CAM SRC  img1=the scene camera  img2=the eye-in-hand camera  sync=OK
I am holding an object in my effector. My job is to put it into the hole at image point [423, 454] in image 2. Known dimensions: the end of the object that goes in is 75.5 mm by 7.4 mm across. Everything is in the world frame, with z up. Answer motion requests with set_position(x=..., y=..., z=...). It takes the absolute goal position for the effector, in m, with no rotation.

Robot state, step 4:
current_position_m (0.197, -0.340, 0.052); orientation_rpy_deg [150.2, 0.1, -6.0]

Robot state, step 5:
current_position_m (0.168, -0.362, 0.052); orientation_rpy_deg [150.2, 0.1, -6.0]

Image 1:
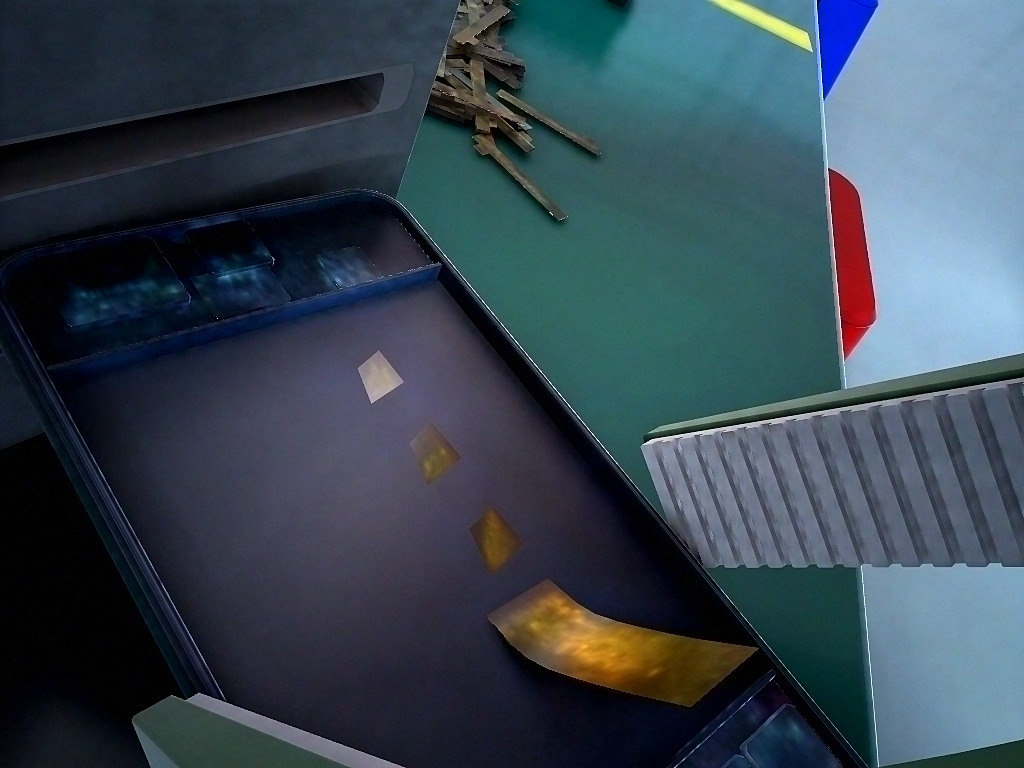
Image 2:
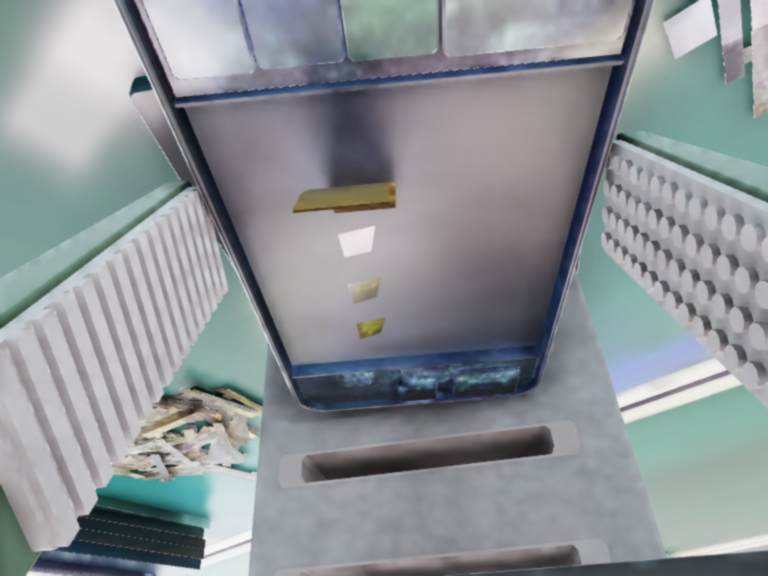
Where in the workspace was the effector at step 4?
(0.197, -0.340, 0.052)

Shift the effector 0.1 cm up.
set_position(x=0.168, y=-0.362, z=0.053)
